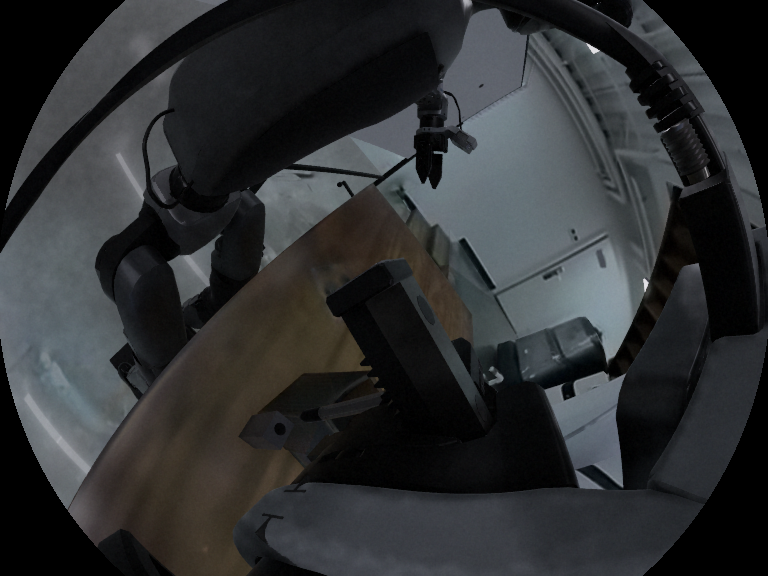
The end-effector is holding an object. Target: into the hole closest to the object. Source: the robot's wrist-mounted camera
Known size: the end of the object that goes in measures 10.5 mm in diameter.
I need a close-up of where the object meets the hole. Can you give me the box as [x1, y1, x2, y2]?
[250, 380, 350, 480]
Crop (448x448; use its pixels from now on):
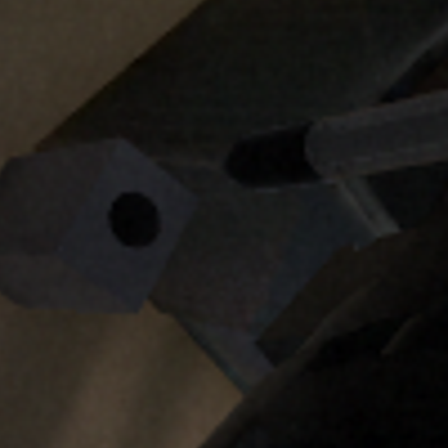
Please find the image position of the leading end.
(227, 168)
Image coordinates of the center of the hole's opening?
(134, 220)
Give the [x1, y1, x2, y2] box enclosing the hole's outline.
[109, 191, 160, 248]
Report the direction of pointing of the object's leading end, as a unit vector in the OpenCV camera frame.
[-0.74, 0.44, 0.51]
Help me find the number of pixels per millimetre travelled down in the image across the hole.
5.0
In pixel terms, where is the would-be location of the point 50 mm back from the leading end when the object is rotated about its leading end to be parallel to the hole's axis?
(411, 134)
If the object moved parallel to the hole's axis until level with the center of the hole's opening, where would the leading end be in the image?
(136, 181)
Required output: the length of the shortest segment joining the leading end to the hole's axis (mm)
7.9 mm
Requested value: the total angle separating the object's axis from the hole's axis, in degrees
1°
